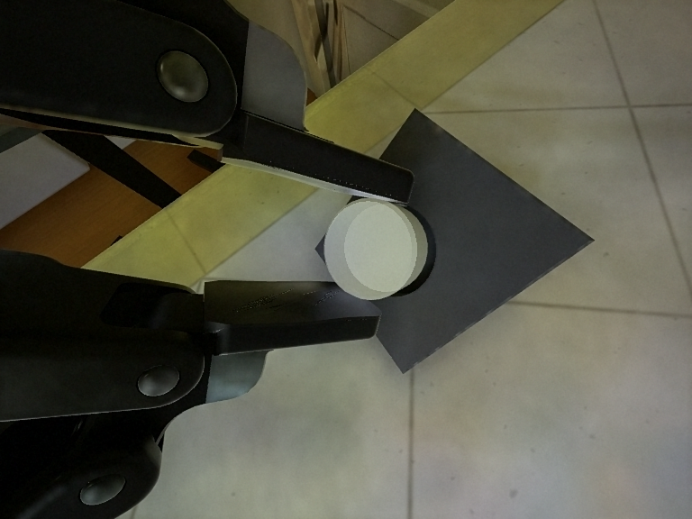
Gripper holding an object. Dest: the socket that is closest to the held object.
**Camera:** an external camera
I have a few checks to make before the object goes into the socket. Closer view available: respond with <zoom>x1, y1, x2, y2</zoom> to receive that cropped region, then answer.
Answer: <zoom>290, 140, 460, 310</zoom>
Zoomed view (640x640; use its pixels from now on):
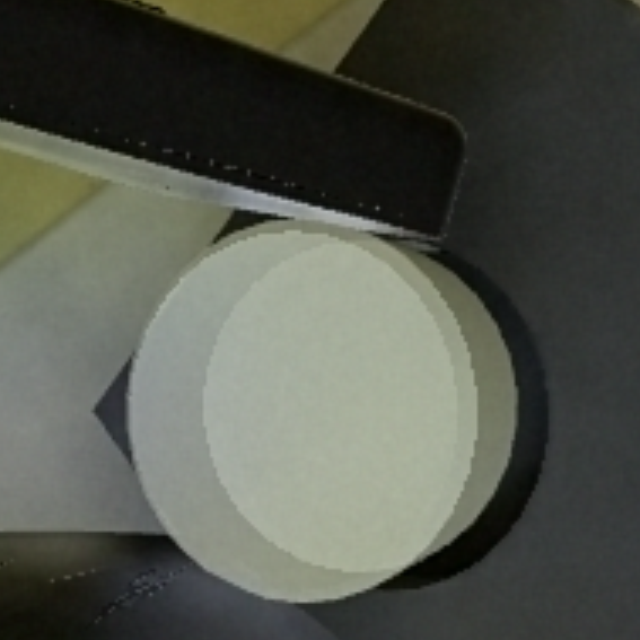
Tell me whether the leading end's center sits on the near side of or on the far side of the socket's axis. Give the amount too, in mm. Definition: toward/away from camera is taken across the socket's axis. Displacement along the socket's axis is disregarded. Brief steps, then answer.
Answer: Leading end at (346, 408), socket at (373, 416)
Gap along the axis ≈ 5.0 mm
Pushed straight in, it lands at (375, 408)
Its miss has a component of 2.8 px to the near side
Scale that way ≈ 10.41 px/mm
Offset = 2.8 / 10.41 = 0.3 mm
Answer: 0.3 mm to the near side
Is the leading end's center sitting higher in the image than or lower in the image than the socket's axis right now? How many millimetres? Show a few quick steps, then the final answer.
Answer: Leading end at (346, 408), socket at (373, 416)
Gap along the axis ≈ 5.0 mm
Pushed straight in, it lands at (375, 408)
Its miss has a component of 8.6 px toward the top of the picture
Scale that way ≈ 11.65 px/mm
Offset = 8.6 / 11.65 = 0.7 mm
Answer: 0.7 mm higher
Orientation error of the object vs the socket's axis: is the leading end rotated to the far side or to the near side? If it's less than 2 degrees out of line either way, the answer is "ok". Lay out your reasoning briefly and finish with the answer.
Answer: If it were straight, the object would be seen about 30° from end-on
It's seen about 21° from end-on
Its rear end leans 30 - 21 = 9° to the near side, so its leading end points to the far side
Answer: Far side
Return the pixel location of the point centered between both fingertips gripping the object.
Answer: (311, 415)
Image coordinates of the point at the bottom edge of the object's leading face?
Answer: (349, 571)
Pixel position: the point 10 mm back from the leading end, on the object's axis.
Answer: (296, 412)
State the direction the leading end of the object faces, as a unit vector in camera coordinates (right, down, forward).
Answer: [0.49, -0.07, 0.87]
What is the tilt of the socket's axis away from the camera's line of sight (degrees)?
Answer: 28
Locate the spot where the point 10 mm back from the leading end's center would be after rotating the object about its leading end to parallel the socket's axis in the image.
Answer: (277, 408)
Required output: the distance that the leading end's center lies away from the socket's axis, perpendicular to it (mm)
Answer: 0.8
